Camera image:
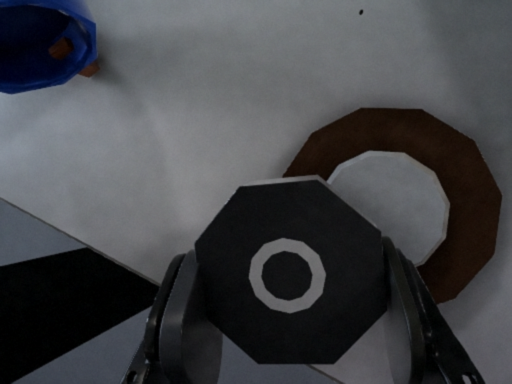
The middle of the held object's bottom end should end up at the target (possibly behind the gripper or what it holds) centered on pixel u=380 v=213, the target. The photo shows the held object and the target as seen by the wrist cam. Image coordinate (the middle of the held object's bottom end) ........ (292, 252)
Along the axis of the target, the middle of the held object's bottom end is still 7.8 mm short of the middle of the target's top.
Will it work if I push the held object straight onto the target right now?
No. Swing the held object's rear end 8.3° to the left and 2.6° toward the top of the picture, pivoting on its leading end. Shift the held object 32.7 mm to the right and 15.8 mm toward the top of the picture. Then guide it straight on.
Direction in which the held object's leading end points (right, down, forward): [0.17, -0.10, 0.98]
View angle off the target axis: 6.5°
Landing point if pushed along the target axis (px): (296, 248)
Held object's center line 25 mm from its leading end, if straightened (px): (276, 268)
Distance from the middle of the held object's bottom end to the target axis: 36.4 mm
